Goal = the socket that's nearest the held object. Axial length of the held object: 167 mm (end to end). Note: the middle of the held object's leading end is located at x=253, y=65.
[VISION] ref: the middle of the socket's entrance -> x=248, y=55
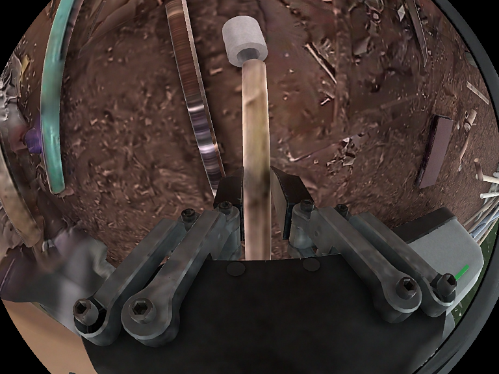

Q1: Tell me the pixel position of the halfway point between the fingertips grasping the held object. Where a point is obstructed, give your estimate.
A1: x=256, y=169
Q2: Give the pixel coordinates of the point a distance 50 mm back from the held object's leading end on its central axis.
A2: x=255, y=123
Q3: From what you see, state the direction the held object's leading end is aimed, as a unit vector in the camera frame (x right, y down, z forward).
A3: [-0.02, -1.00, -0.02]
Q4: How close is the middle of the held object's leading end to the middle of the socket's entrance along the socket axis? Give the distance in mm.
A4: 11.3 mm
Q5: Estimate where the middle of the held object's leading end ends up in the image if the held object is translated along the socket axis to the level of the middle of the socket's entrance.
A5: x=251, y=55
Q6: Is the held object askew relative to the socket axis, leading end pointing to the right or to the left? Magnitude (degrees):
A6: right, 10.0°
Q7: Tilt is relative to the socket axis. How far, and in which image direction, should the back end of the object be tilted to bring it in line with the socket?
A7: 10.0° to the right
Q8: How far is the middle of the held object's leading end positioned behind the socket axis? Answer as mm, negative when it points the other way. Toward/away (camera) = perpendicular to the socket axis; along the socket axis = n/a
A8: 0.6
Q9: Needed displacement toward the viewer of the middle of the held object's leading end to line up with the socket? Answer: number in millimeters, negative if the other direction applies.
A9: 0.6
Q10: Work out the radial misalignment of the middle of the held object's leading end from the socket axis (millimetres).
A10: 2.3 mm
